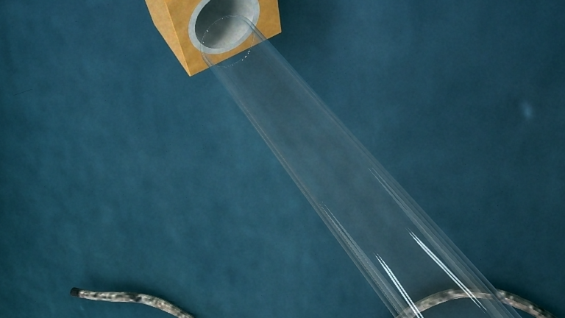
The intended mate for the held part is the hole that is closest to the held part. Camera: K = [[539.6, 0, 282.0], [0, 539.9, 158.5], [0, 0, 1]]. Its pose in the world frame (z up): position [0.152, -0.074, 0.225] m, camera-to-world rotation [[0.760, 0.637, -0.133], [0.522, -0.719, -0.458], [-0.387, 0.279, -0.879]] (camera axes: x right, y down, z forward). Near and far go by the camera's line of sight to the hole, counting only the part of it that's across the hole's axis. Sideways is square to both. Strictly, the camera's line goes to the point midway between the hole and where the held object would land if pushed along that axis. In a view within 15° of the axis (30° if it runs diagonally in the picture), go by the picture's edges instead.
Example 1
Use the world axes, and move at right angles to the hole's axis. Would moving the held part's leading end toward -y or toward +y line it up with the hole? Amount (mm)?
+y, 4.0 mm
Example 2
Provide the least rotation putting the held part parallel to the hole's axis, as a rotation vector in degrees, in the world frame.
[2, 5, -3]
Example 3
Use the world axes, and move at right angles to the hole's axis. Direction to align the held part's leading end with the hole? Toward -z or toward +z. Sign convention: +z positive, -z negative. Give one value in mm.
0.4
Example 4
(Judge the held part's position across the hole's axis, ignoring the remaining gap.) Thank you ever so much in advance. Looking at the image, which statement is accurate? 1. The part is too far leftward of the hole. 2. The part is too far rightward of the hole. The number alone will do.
1
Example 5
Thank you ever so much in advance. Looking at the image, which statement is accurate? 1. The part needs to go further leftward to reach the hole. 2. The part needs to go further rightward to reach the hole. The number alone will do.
2
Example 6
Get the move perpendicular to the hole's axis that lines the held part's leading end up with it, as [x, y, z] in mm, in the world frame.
[-0.2, 4.0, 0.4]
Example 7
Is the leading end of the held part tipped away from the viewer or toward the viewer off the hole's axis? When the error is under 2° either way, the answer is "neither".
away
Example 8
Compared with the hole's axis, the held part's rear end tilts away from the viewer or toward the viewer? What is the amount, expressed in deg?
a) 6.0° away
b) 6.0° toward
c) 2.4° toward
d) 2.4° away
b
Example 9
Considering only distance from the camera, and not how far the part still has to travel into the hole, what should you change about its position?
Move it closer to the camera
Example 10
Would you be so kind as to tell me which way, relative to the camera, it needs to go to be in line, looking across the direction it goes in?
Toward the camera
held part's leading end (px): (227, 41)
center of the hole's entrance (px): (224, 21)
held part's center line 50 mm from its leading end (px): (307, 138)
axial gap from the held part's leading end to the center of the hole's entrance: 5.5 mm
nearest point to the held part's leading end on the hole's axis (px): (232, 31)
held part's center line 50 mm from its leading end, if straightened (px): (311, 149)
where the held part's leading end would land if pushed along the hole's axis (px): (220, 31)
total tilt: 6.1°
